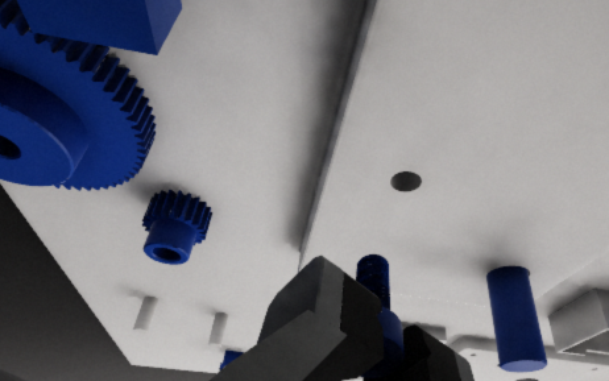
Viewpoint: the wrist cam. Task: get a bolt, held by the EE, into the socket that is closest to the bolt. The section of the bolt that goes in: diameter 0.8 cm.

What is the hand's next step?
Swing the bolt's tail end 23° farther from the camera, pivoting on its leading end. Move the bolt 0.0090 m right and 0.0020 m farther from the camera. Then slide it straight in.
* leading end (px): (372,266)
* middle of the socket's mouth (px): (405,182)
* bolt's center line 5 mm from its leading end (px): (372,279)
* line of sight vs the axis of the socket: 50°
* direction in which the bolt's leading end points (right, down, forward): [0.03, -0.52, 0.85]
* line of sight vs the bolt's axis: 38°
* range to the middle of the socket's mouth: 12.3 cm
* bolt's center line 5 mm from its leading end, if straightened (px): (372,284)
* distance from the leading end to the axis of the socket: 0.0092 m
